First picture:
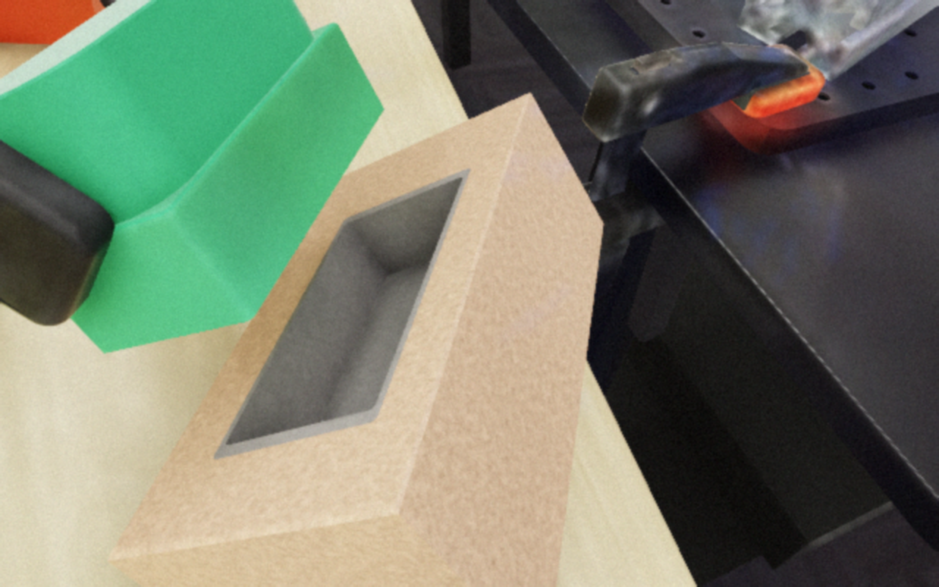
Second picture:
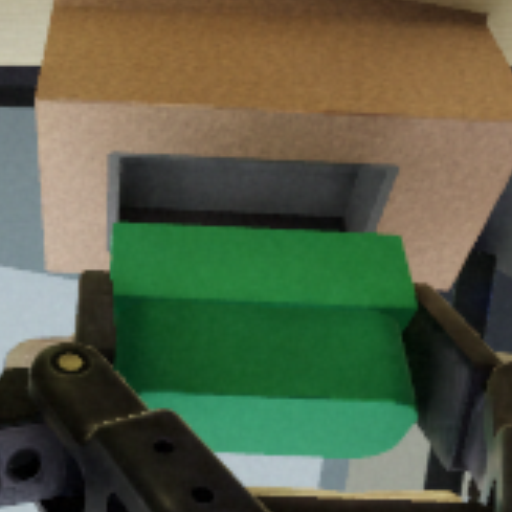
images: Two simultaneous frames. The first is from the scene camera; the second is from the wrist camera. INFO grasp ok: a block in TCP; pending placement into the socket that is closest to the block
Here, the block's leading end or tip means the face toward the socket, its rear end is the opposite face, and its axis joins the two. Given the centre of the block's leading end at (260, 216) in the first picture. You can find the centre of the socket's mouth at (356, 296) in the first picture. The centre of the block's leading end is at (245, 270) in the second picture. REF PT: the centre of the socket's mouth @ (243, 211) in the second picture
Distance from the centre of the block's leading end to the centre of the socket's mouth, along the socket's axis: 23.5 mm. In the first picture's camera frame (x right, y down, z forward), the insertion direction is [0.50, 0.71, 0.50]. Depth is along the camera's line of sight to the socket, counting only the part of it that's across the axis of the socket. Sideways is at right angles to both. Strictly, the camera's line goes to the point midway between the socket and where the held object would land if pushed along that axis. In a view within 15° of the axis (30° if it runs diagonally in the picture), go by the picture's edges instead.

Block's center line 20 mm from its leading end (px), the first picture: (191, 119)
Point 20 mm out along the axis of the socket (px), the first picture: (292, 218)
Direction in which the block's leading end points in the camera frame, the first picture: [0.41, 0.74, 0.53]
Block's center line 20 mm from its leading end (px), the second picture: (252, 345)
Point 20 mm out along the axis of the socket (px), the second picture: (249, 270)
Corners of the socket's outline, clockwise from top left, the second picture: (119, 156), (388, 169), (353, 260), (115, 249)
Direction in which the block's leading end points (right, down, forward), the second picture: [0.03, -0.79, 0.61]
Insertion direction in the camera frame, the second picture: [0.04, -0.73, 0.69]
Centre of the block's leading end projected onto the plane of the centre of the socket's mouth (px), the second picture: (238, 200)
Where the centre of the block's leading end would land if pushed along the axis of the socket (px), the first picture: (338, 308)
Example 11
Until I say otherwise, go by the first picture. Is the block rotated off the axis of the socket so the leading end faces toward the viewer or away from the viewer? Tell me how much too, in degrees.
3° away
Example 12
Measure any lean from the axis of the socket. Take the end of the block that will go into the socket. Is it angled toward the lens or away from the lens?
Away from the lens
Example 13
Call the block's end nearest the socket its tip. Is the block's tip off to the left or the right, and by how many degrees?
The left, 5°
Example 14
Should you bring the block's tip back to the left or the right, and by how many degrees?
The right, 5°
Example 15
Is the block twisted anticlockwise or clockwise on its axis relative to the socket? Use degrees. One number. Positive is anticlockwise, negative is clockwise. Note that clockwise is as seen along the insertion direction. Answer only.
0
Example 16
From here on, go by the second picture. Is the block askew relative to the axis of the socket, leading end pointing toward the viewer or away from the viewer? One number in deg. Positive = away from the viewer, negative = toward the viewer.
-6
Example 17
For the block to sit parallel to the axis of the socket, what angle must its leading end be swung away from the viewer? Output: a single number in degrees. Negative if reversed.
6
